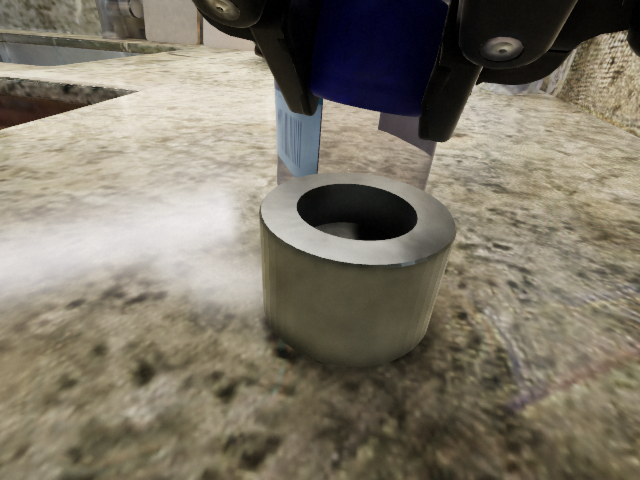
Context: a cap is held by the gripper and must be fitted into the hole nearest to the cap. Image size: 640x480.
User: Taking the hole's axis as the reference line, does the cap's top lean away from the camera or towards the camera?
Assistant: Away
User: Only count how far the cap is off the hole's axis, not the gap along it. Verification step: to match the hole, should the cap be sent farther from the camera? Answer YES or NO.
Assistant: NO
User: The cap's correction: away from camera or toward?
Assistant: Toward the camera.
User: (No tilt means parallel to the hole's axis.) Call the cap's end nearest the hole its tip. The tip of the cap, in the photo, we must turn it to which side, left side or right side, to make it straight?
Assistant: right
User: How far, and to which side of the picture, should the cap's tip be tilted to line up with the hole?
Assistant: 7° to the right
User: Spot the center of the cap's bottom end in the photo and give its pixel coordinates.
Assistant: (368, 105)
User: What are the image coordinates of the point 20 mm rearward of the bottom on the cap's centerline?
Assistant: (391, 11)
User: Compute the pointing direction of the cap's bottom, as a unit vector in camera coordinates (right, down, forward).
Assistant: [-0.19, 0.88, 0.44]
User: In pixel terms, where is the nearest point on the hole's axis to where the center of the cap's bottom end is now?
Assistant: (368, 112)
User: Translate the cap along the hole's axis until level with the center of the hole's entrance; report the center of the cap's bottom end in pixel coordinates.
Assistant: (357, 196)
